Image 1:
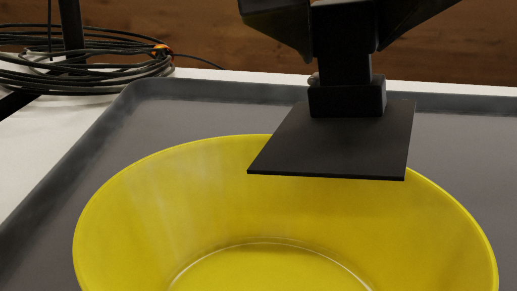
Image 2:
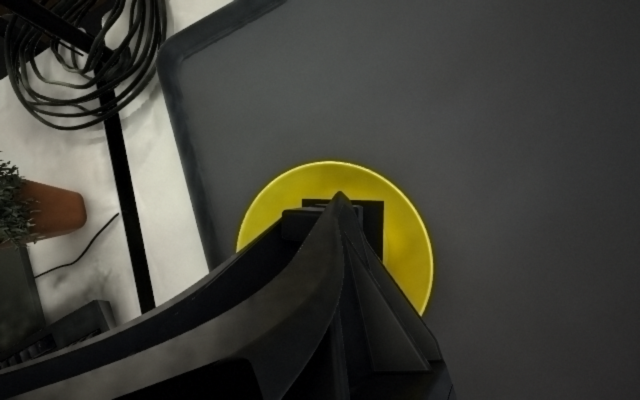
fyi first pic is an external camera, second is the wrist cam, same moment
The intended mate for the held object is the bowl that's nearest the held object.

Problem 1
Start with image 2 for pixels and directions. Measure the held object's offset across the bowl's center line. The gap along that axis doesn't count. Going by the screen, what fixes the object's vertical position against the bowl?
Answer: Bring it lower

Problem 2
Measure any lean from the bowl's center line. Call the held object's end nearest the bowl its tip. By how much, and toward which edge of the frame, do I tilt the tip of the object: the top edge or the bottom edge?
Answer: 5° toward the bottom edge

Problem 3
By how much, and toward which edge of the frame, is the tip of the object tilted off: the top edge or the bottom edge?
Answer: 5° toward the top edge

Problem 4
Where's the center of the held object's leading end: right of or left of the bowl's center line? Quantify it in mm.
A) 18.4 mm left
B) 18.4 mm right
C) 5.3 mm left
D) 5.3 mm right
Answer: B

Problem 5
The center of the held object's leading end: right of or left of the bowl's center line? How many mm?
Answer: Right, 18.4 mm
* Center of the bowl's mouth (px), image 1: [283, 211]
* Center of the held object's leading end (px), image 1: [339, 135]
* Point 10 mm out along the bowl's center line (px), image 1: [284, 193]
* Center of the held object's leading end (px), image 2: [339, 249]
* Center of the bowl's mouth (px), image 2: [324, 259]
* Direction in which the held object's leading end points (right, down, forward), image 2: [0.41, -0.04, 0.91]
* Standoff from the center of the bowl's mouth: 35.4 mm
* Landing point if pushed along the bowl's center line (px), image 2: [345, 242]
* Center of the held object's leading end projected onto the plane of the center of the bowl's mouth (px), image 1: [329, 203]

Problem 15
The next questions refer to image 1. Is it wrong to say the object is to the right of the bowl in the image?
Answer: No

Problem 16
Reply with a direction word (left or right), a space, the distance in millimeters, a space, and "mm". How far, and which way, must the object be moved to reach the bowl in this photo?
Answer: left 20.8 mm

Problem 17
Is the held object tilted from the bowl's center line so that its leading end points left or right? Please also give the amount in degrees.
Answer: Right, 12°

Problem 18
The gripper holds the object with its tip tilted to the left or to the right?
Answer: The tip is tilted to the right.
